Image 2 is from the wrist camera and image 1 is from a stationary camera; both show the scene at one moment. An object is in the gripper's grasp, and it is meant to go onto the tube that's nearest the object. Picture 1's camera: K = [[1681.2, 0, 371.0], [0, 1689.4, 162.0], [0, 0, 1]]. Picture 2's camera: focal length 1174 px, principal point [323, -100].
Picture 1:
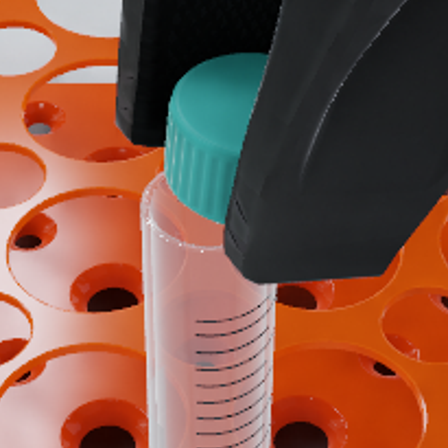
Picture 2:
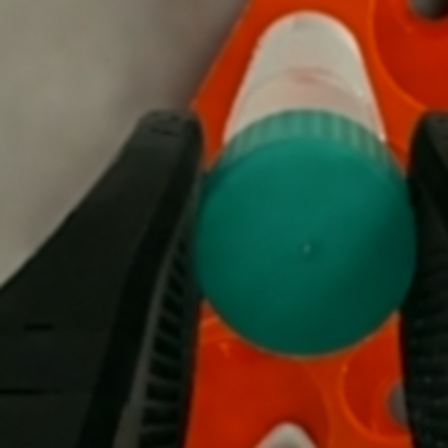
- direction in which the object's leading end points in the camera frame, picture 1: [-0.13, 0.77, 0.62]
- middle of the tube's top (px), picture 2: [304, 147]
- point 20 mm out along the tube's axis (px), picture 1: [212, 73]

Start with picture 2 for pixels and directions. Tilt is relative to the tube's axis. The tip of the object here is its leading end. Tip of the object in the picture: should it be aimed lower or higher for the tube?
lower

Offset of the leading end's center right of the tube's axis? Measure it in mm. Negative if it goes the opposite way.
0
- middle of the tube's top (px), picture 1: [210, 203]
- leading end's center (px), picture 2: [305, 211]
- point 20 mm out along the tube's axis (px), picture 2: [302, 198]
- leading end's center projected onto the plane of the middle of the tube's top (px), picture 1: [252, 186]
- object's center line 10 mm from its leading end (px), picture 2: [304, 248]
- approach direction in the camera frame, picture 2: [-0.01, 0.00, 1.00]
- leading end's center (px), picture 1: [252, 172]

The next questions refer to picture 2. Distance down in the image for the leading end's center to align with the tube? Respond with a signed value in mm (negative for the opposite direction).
-6
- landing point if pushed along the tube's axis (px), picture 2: [305, 205]

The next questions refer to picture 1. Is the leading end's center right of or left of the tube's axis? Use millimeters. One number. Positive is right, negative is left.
5
